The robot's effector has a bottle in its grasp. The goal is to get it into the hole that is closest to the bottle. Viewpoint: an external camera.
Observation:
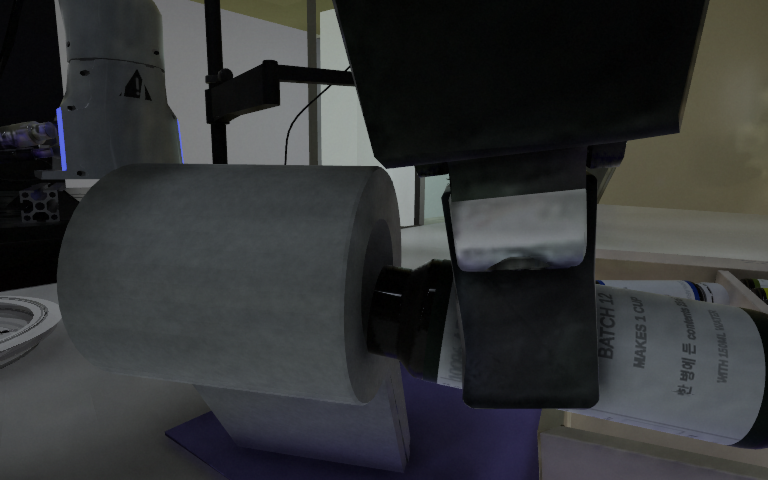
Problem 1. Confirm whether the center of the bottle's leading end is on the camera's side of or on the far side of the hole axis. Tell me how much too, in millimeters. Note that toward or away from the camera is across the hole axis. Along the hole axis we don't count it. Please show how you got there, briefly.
Leading end at [378, 308], hole at [379, 283]
Gap along the axis ≈ 1.1 mm
Pushed straight in, it lands at [373, 308]
Its miss has a component of 3.7 px towards the camera
Scale that way ≈ 1.12 px/mm
Offset = 3.7 / 1.12 = 3.3 mm
So: 3.3 mm to the camera's side

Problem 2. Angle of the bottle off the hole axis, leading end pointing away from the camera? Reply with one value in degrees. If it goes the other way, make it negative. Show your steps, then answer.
Leading end at [378, 308]
50 mm back along its center line: [641, 357]
If it were straight, that would be at [647, 330]
The difference has a component of 3.9 px away from the camera
At about 1.72 px/mm, that's 3.9 / 1.72 = 2.3 mm
Its rear end leans asin(2.3 / 50) = 3° that way, so its leading end points towards the camera
So: -3

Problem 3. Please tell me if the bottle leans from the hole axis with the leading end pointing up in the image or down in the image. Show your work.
Leading end at [378, 308]
50 mm back along its center line: [641, 357]
If it were straight, that would be at [647, 330]
The difference has a component of 28.5 px down in the image
At about 5.57 px/mm, that's 28.5 / 5.57 = 5.1 mm
Its rear end leans asin(5.1 / 50) = 6° that way, so its leading end points up in the image
So: up

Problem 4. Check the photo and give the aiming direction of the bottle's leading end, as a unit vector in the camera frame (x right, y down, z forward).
[-0.97, -0.15, 0.19]

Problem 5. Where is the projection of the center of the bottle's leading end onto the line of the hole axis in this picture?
[384, 284]
